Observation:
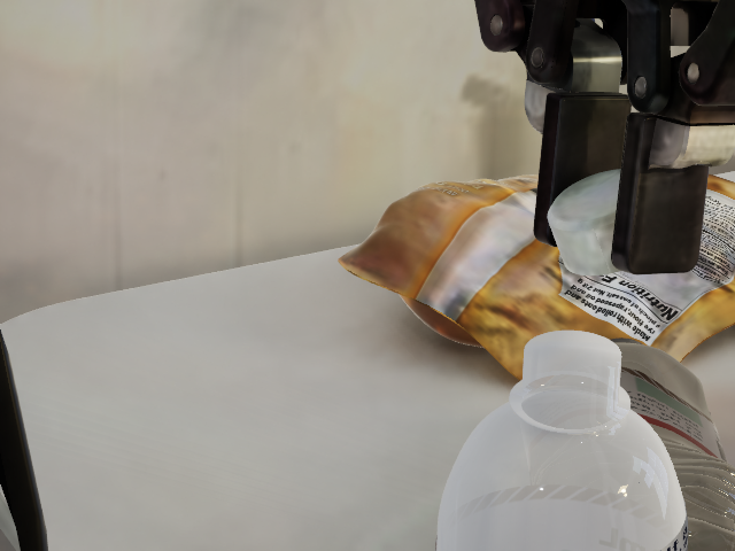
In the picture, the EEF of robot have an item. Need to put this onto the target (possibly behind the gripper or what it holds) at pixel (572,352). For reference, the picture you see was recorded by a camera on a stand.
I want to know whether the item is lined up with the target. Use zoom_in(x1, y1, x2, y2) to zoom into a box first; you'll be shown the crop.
zoom_in(405, 90, 735, 420)
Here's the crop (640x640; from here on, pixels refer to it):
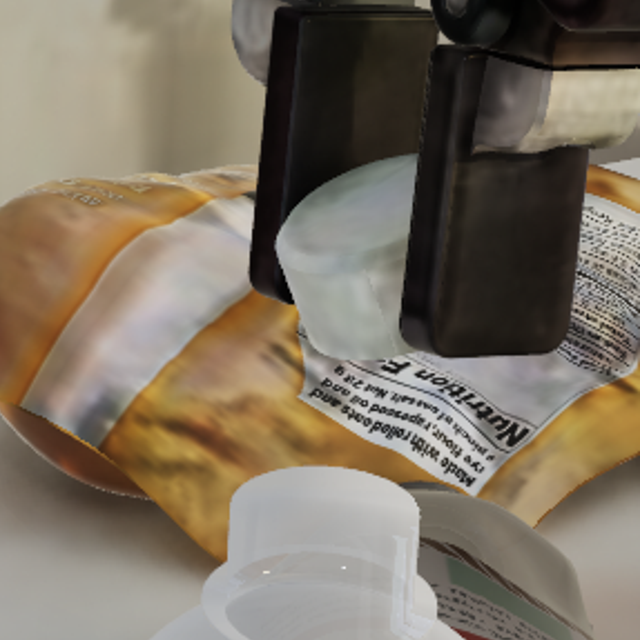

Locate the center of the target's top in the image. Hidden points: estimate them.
[325, 510]

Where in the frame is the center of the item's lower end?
[411, 301]

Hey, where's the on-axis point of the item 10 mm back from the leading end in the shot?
[386, 233]

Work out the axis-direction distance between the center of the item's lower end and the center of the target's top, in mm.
29 mm

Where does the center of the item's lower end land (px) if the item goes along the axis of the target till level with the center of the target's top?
[396, 507]

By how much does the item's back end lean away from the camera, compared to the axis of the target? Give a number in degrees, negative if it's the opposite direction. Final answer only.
-3

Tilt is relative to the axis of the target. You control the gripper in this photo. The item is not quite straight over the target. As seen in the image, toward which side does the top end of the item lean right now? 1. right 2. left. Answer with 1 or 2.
2

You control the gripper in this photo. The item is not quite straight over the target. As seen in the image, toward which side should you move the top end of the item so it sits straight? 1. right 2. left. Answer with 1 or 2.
1

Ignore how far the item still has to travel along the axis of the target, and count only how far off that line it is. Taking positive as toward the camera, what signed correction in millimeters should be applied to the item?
+2 mm

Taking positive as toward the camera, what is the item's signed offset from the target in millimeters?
-2 mm
